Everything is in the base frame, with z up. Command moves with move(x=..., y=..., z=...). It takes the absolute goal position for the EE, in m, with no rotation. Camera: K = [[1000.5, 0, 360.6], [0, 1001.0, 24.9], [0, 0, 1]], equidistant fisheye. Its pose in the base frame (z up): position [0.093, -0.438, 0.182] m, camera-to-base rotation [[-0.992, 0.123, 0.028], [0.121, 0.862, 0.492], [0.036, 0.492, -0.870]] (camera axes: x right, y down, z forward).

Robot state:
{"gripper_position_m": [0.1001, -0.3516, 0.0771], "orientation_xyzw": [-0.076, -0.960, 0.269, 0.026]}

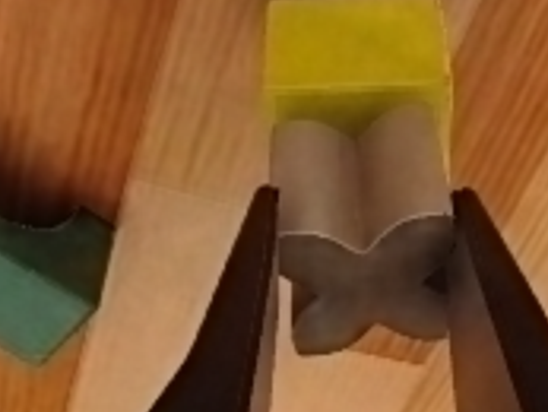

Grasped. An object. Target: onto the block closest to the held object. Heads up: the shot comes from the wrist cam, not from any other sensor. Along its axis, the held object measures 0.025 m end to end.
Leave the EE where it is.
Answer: move(x=0.1001, y=-0.3516, z=0.0771)
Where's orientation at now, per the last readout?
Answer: [-0.076, -0.960, 0.269, 0.026]
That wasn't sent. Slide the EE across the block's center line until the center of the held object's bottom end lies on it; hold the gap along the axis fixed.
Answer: move(x=0.1006, y=-0.3512, z=0.0771)
